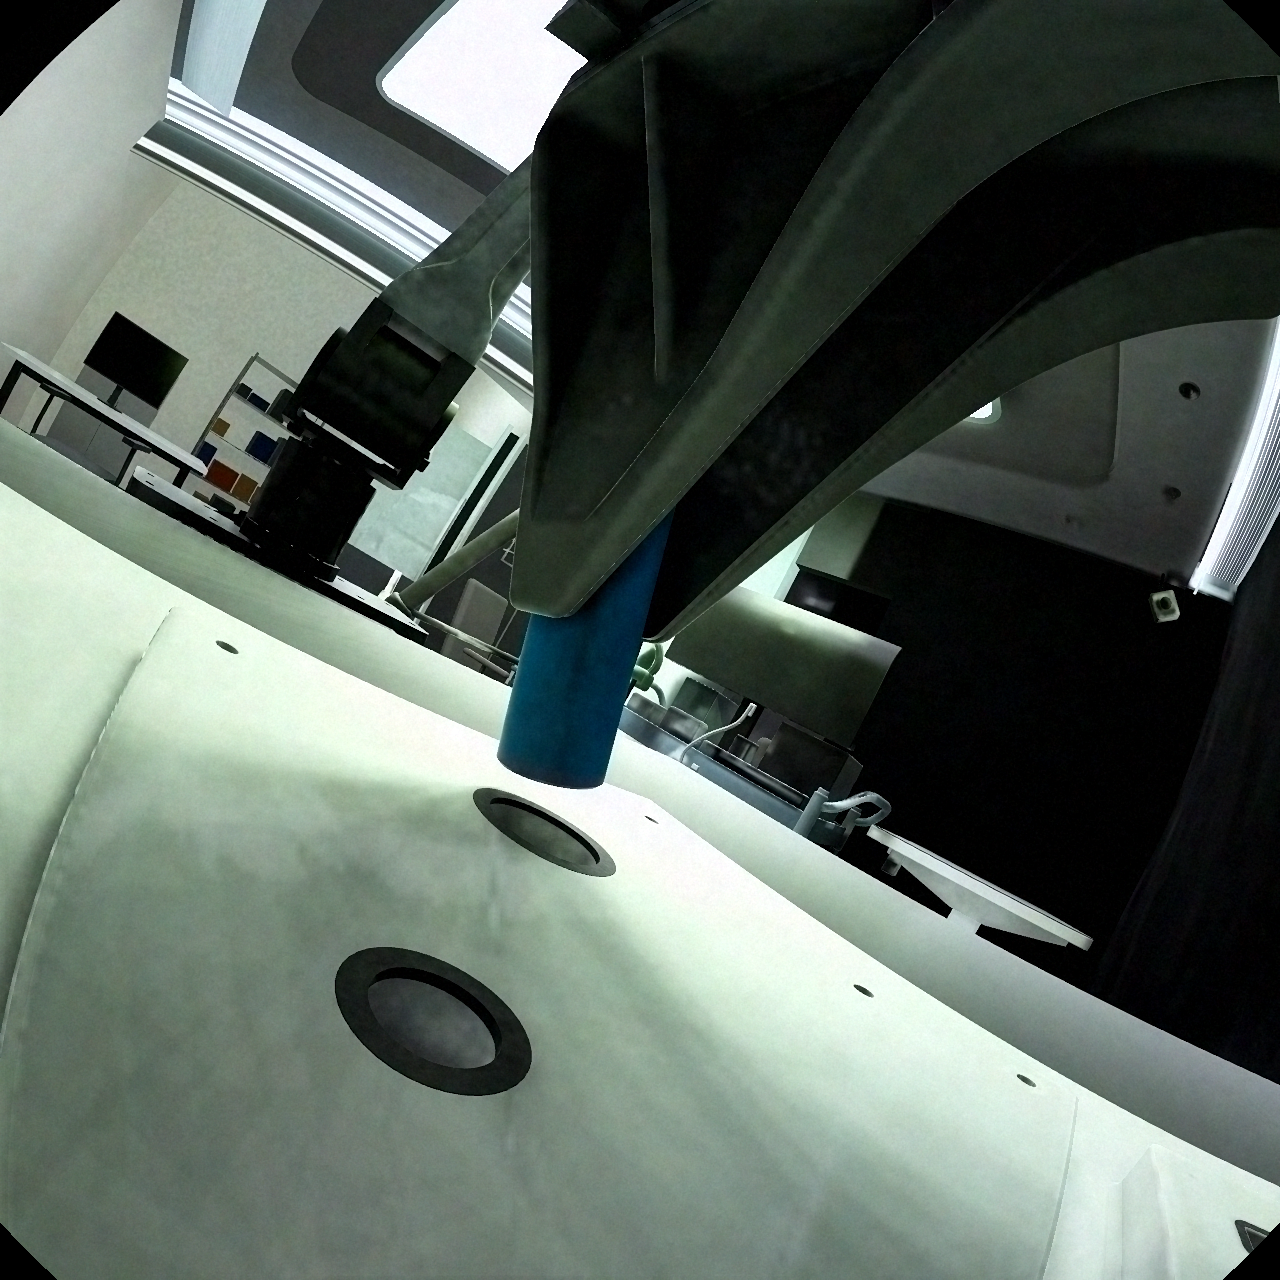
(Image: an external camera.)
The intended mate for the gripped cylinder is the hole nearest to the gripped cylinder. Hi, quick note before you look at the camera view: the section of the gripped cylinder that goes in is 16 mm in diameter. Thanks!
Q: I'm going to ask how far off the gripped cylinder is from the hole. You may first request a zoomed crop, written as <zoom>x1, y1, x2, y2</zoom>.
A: <zoom>330, 560, 780, 1010</zoom>
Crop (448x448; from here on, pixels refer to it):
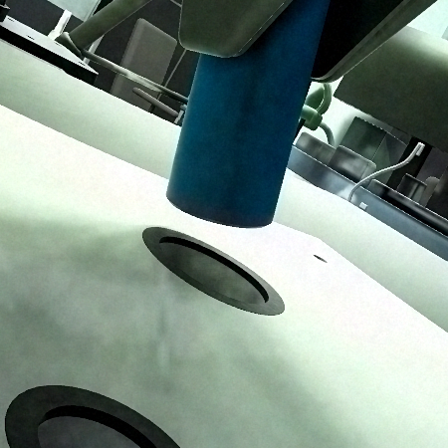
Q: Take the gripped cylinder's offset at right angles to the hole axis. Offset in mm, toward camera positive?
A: -5.0 mm
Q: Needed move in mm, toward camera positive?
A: 5.0 mm
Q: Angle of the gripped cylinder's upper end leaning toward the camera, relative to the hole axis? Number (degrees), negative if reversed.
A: 4
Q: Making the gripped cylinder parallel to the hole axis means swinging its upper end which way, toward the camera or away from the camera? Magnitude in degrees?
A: 4° away
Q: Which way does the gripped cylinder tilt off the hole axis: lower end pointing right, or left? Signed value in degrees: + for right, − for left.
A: 14
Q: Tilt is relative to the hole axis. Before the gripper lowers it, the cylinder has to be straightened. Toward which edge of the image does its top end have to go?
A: Right
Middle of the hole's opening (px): [214, 269]
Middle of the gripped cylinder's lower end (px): [218, 210]
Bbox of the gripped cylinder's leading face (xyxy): [164, 192, 271, 230]
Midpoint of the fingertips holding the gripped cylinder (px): [263, 66]
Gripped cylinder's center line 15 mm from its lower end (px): [243, 111]
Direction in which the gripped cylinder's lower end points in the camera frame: [-0.26, 0.97, -0.01]
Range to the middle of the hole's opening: 8.4 cm
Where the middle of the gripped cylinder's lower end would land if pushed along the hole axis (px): [196, 248]
